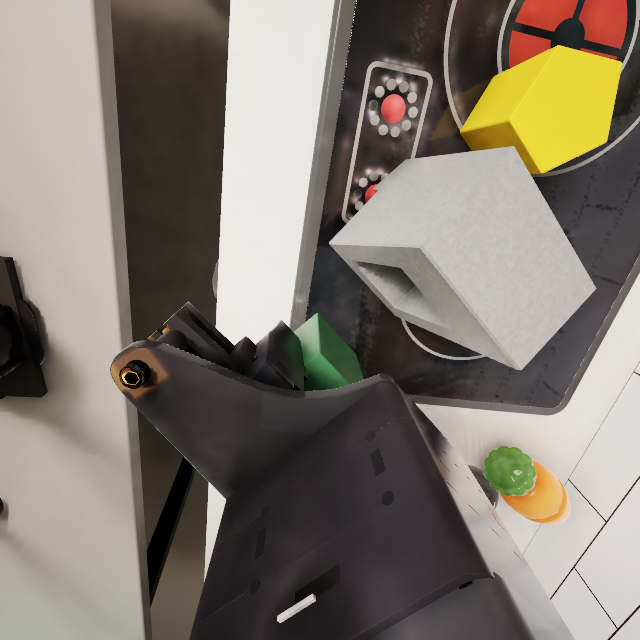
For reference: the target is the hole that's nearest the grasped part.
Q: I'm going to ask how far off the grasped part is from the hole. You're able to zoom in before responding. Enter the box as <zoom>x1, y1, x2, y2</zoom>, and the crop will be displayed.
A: <zoom>260, 150, 550, 440</zoom>
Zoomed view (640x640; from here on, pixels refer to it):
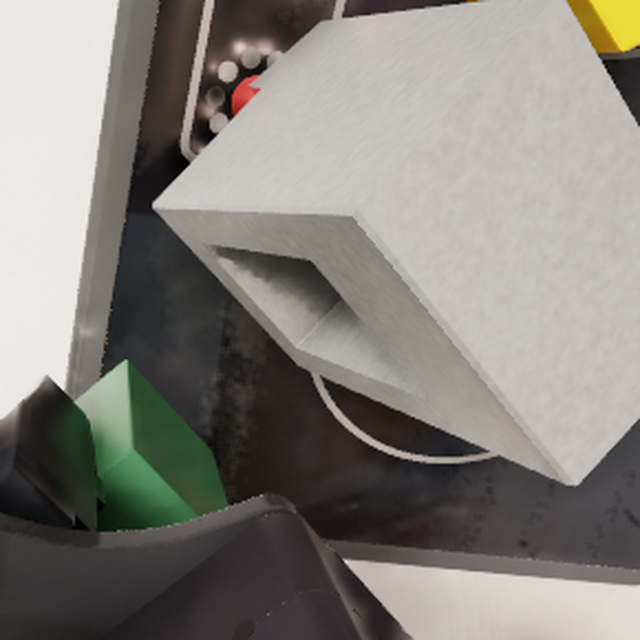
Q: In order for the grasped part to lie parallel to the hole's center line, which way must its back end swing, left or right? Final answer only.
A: Right
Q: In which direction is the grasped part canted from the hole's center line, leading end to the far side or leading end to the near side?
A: Near side
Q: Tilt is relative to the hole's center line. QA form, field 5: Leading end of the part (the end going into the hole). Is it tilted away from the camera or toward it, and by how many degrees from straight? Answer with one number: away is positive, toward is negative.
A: -12°
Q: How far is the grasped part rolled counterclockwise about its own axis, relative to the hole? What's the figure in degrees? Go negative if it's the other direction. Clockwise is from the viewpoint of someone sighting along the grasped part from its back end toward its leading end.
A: 4
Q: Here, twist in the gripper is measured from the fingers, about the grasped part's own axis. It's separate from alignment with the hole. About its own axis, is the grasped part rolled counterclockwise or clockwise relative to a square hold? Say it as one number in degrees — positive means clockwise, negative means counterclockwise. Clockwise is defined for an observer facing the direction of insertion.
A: 0
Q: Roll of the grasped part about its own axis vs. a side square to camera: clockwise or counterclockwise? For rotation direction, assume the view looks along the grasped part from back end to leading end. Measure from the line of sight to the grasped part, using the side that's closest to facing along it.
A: Clockwise
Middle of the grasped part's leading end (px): (180, 450)
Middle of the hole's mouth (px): (302, 312)
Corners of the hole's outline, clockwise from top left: (200, 242), (310, 260), (430, 401), (296, 348)
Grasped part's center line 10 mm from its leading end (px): (134, 485)
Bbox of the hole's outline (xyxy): [200, 242, 430, 401]
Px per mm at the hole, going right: 5.9
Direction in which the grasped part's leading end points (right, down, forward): [0.76, -0.62, -0.20]
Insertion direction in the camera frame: [0.68, -0.73, 0.02]
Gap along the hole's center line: 31.5 mm
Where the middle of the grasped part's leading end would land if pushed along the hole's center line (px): (308, 312)
